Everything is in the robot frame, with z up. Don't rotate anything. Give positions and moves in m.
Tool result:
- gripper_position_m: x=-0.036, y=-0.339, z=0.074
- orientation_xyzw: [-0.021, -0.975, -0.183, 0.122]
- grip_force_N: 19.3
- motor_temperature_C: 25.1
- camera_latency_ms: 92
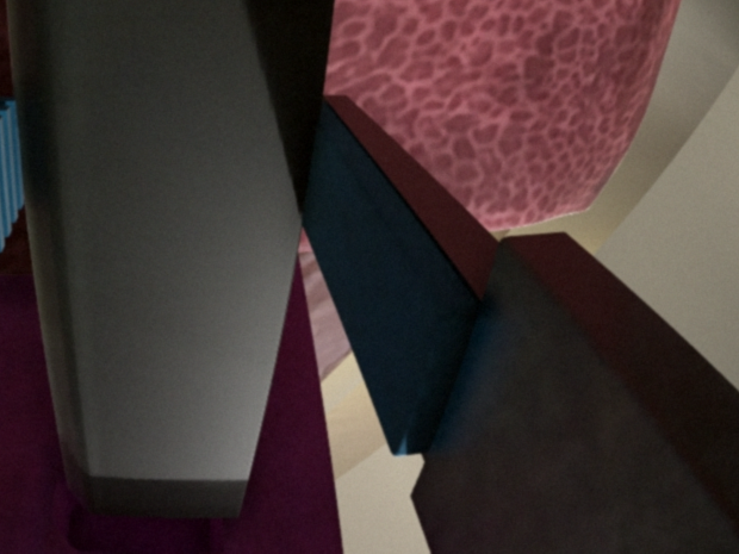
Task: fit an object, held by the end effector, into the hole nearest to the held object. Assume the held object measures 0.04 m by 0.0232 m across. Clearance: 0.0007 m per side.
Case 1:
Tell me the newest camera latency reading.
92 ms
